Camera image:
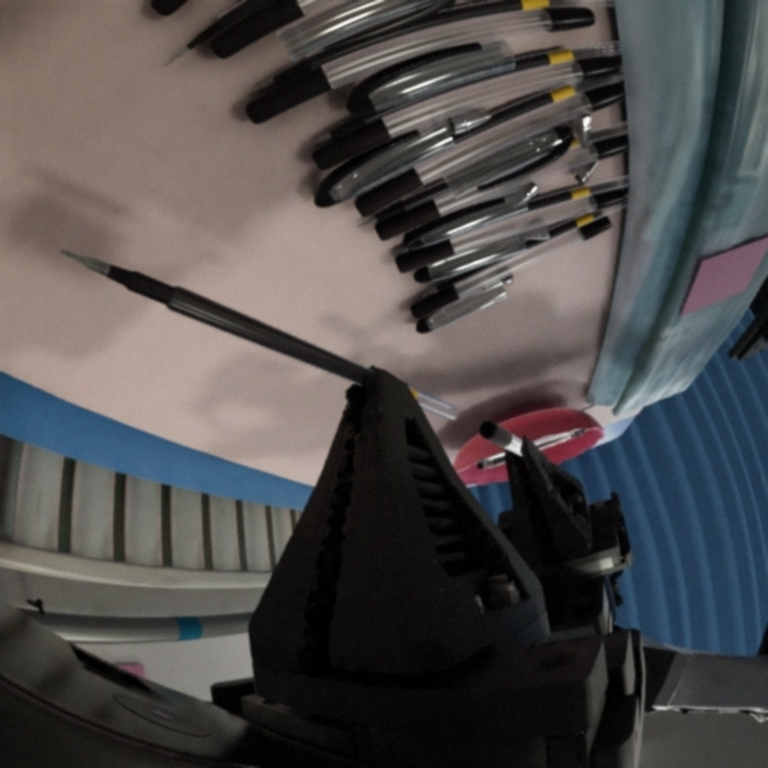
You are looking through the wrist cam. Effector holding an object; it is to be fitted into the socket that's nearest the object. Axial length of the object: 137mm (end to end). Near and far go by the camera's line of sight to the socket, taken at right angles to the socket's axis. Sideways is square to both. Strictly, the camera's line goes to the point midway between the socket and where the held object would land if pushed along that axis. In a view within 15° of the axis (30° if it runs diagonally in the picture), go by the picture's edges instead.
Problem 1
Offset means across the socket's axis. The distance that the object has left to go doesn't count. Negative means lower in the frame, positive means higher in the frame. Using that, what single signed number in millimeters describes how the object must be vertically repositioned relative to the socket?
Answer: +1.9 mm

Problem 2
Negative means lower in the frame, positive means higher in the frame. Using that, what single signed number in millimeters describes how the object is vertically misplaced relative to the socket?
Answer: -1.9 mm

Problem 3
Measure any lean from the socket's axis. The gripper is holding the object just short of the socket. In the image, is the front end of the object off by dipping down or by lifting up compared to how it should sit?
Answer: up

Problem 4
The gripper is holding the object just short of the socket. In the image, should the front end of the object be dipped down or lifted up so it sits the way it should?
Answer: down

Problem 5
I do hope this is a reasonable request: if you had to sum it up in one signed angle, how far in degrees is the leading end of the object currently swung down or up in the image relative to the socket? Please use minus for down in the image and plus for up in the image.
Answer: +4°

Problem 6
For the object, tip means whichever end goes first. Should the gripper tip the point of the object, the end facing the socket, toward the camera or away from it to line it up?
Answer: Toward the camera

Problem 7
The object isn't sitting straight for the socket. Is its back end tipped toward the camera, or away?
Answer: Toward
